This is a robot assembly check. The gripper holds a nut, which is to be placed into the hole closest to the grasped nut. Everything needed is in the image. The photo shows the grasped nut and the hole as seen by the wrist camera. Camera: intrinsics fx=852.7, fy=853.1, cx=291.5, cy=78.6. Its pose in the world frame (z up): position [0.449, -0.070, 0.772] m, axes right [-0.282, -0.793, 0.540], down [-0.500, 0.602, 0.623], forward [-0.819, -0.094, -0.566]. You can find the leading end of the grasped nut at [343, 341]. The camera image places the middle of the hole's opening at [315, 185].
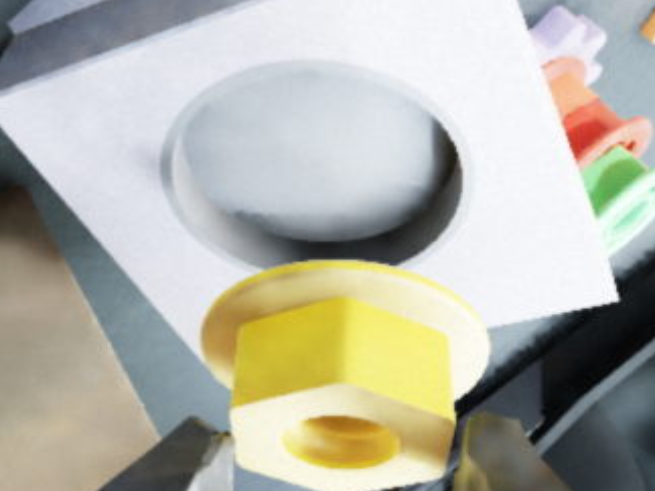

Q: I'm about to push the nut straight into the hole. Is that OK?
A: No. Swing the nut's back end 4° towards the camera, pivoting on its leading end. Shift the nut 5 mm left and 4 mm towards the camera. Then guide it straight in.
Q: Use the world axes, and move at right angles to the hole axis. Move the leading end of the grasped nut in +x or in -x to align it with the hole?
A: +x
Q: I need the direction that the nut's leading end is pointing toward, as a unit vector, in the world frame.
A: [-0.29, -0.53, -0.80]
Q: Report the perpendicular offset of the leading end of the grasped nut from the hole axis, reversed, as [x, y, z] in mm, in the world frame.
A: [4.9, 1.8, -3.4]
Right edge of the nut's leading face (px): [486, 350]
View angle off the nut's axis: 59°
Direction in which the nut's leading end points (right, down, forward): [0.07, -0.67, 0.74]
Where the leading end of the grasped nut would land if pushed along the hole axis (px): [347, 208]
